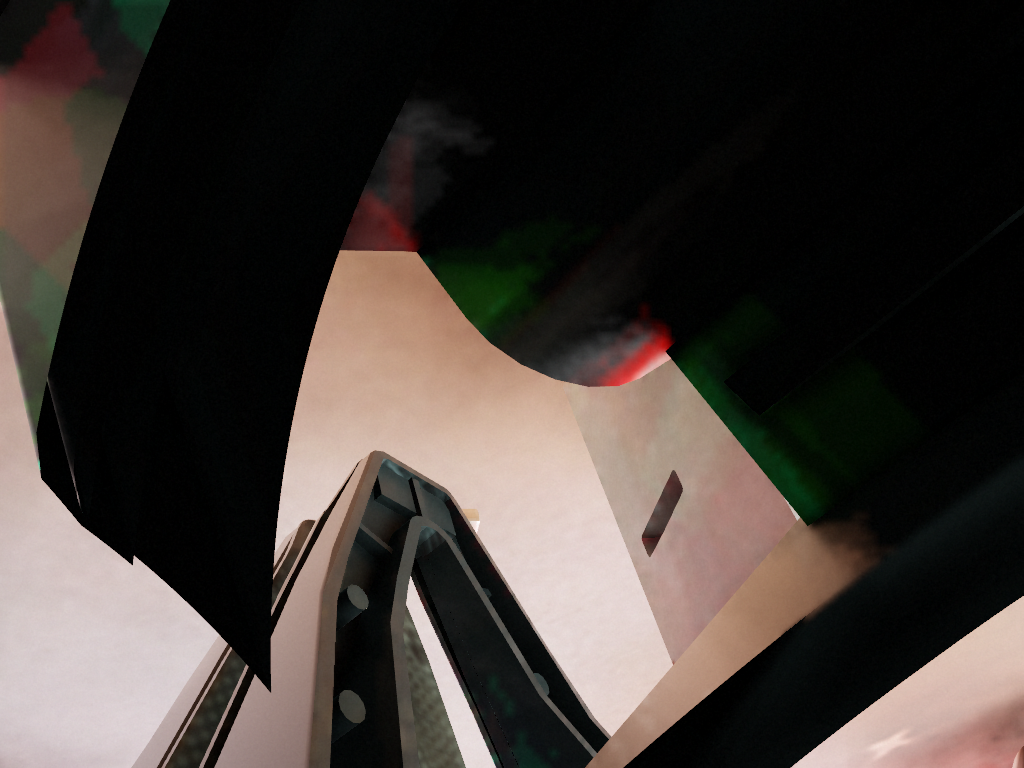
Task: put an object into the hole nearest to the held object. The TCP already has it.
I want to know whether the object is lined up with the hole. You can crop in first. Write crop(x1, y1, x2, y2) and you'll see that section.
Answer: crop(390, 320, 760, 690)
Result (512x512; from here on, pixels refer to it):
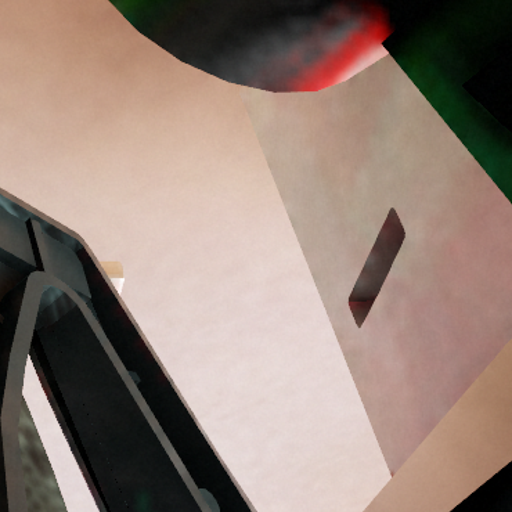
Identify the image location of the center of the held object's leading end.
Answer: (121, 279)
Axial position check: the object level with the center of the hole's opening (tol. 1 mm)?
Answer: no
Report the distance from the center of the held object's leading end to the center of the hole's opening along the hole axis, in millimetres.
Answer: 27.5 mm
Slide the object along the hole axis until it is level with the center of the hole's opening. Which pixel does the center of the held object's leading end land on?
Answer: (378, 264)
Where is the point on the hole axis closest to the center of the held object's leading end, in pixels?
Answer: (120, 284)
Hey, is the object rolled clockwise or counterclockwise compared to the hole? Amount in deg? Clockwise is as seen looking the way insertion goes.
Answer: counterclockwise, 2.1 degrees
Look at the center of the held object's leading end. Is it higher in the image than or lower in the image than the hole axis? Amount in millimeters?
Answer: higher, 0.5 mm
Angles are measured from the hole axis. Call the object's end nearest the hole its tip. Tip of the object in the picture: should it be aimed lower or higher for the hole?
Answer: higher
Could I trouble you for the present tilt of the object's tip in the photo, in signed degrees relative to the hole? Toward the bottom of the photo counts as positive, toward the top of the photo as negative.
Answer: +2.9°
